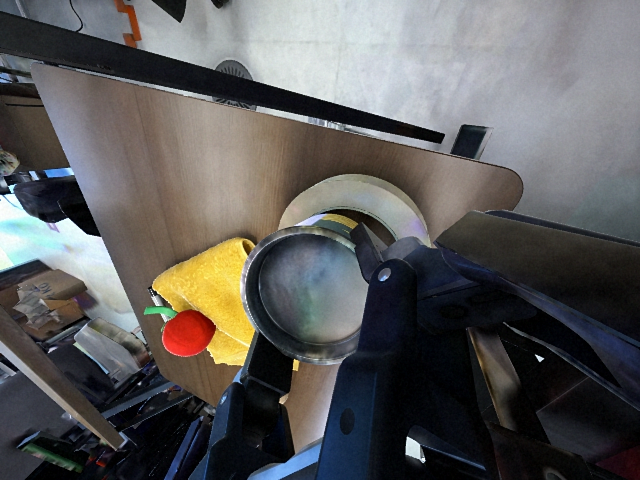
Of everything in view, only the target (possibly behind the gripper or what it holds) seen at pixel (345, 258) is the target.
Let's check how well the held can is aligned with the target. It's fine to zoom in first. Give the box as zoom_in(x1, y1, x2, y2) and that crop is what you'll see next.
zoom_in(210, 150, 430, 370)
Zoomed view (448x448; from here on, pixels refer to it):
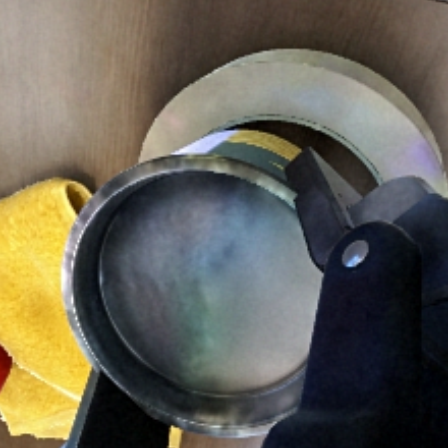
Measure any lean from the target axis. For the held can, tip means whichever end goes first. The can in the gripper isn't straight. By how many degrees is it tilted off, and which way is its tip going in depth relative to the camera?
15°, tip away from the camera
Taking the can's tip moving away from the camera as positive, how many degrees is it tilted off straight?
15°
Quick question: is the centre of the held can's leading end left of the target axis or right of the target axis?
left
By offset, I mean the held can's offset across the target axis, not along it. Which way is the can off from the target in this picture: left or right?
left
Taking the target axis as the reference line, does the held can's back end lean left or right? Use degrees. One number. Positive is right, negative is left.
2
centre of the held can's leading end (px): (243, 222)
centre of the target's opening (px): (275, 221)
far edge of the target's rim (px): (239, 289)
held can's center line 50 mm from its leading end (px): (207, 294)
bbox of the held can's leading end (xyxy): [155, 129, 338, 306]
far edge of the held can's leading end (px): (208, 295)
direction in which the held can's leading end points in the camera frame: [0.20, -0.24, 0.95]
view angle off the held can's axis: 21 degrees
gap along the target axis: 11 mm
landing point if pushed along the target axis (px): (251, 207)
